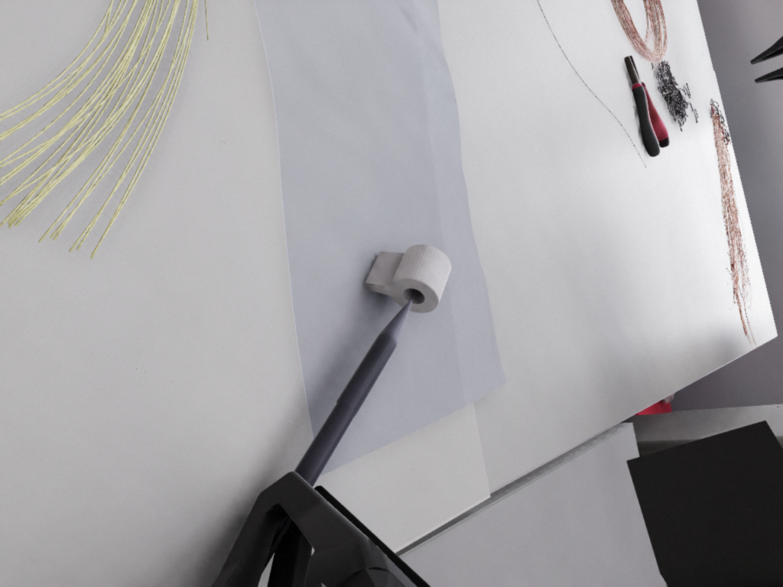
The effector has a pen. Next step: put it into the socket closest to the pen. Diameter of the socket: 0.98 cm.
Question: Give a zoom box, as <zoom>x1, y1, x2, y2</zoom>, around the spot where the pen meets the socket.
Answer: <zoom>360, 260, 470, 370</zoom>
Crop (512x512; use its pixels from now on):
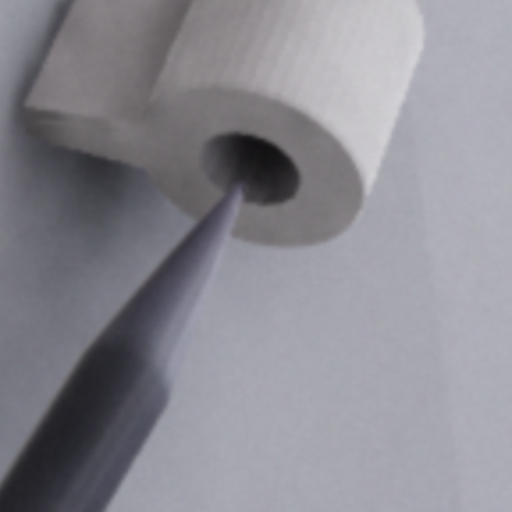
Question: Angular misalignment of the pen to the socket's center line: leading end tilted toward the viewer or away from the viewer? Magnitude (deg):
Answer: 1° away
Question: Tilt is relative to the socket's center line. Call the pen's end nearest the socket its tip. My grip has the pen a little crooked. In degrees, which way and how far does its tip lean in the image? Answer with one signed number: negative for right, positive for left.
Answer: -7°
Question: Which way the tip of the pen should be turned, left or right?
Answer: It should be turned to the left.
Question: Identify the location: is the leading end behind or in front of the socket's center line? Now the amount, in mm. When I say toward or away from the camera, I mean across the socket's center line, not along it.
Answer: 1.5 mm behind
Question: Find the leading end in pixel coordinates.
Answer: (241, 184)
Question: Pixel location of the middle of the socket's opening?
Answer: (249, 169)
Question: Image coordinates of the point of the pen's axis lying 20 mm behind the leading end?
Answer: (150, 336)
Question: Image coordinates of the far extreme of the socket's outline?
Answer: (237, 199)
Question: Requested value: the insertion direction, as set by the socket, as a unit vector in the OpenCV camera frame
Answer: [0.32, -0.73, 0.60]
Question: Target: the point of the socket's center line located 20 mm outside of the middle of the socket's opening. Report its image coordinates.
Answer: (182, 335)
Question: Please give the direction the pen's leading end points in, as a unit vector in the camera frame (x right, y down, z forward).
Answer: [0.42, -0.66, 0.62]
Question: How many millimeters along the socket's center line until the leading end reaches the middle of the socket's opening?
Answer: 0.9 mm
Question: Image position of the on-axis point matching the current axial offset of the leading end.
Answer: (246, 176)
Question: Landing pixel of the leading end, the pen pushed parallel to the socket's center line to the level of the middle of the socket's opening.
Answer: (244, 178)
